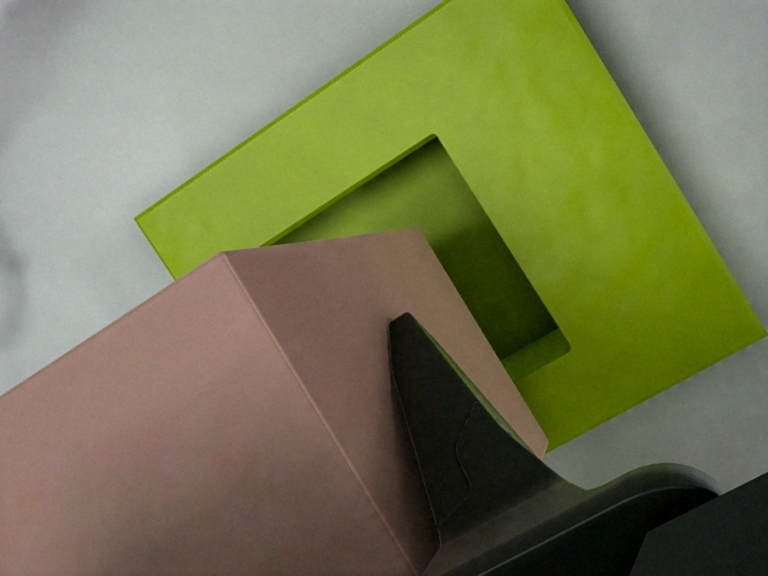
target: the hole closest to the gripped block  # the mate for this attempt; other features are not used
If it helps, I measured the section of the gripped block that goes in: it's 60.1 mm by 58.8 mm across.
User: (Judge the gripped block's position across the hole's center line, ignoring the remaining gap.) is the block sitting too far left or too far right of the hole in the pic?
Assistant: too far left
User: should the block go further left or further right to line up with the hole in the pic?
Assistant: further right
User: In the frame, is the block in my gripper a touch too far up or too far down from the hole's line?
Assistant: down
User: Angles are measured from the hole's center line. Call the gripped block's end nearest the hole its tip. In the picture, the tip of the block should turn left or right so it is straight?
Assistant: left
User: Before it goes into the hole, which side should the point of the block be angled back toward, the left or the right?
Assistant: It should be angled back toward the left.
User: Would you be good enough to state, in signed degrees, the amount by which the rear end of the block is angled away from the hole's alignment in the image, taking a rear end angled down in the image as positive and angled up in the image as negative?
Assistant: -6°
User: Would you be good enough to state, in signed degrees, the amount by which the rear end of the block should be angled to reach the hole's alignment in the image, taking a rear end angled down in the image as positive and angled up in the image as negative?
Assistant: +6°
